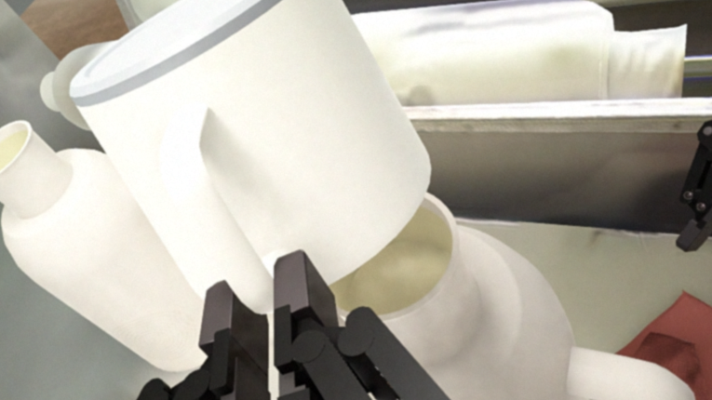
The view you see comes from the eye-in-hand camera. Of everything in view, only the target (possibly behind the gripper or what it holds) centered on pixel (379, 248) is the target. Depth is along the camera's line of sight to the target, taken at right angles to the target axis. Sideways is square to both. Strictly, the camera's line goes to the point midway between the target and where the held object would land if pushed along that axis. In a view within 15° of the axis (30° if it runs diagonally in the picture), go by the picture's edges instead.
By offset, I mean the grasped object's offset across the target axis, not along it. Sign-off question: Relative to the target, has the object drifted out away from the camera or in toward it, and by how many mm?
In toward the camera, 1.0 mm

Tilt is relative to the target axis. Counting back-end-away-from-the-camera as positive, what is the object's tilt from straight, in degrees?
18 degrees

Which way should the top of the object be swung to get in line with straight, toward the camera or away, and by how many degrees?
Toward the camera, 18°

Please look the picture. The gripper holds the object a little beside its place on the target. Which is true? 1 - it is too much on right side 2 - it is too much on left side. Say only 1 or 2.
2
